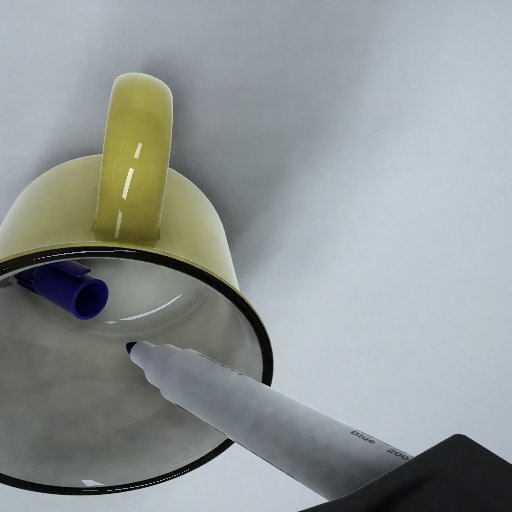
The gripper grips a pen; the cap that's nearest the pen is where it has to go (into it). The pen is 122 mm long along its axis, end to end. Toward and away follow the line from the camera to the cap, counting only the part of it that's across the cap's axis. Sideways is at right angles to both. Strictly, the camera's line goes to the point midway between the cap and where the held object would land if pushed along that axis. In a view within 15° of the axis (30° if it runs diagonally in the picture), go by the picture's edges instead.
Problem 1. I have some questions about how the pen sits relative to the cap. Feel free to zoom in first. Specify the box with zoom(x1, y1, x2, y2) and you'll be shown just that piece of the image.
zoom(20, 190, 250, 420)
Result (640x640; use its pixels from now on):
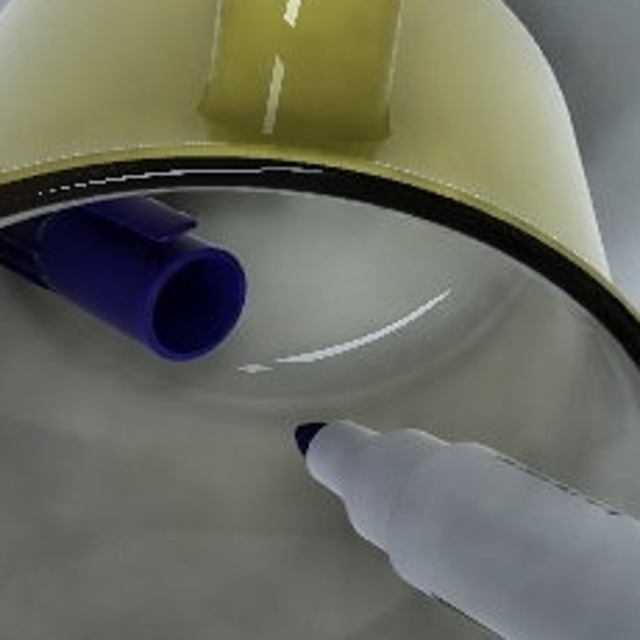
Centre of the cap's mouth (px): (197, 305)
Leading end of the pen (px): (299, 431)
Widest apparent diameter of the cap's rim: 106 px
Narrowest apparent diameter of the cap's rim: 75 px
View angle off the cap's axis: 43.4°
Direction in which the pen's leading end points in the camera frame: [-0.73, -0.16, 0.66]
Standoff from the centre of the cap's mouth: 25.6 mm
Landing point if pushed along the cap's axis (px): (165, 354)

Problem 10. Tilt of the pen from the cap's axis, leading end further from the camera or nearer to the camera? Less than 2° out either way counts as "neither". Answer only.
Further

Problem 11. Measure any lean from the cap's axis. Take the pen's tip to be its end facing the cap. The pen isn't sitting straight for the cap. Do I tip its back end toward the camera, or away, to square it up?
Away

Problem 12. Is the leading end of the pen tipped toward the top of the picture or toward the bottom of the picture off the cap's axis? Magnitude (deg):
Down, 1.0°

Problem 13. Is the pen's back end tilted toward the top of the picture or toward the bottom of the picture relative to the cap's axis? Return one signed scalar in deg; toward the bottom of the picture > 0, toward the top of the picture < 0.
-1.0

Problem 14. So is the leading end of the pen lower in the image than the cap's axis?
Yes

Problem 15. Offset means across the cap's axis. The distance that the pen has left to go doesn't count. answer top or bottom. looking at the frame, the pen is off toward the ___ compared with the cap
bottom

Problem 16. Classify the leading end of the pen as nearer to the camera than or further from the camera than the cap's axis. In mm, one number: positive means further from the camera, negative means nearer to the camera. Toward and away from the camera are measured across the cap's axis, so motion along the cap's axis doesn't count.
0.0
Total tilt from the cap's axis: 12.9°
